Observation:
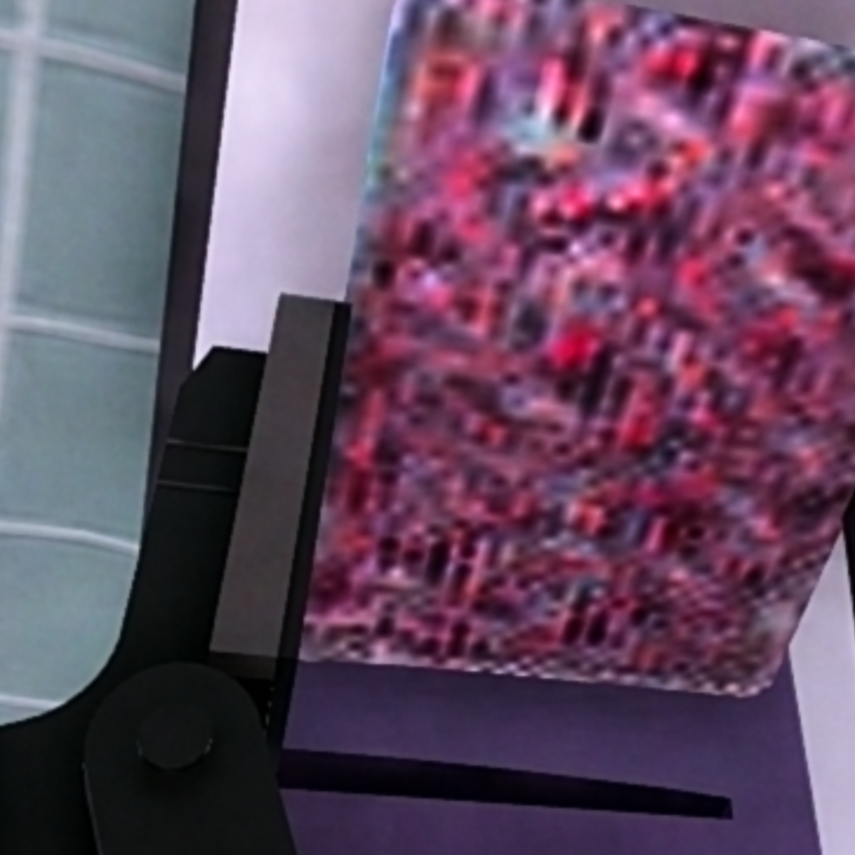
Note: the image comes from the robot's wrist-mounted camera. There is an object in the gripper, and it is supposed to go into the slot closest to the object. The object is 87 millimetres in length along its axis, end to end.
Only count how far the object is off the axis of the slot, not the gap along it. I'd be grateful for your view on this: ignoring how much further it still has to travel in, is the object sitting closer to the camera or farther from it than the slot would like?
farther

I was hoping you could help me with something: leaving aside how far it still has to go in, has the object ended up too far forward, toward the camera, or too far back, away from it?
back

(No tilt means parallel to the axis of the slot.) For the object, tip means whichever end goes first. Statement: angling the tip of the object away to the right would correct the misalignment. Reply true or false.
false

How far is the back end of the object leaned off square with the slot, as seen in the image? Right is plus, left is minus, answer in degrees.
-2°

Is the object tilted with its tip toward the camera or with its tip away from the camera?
It's tilted 4° with its tip toward the camera.

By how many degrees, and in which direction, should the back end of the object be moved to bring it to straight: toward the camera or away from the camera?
4°, toward the camera

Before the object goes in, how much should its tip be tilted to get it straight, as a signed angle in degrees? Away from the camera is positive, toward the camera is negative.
+4°
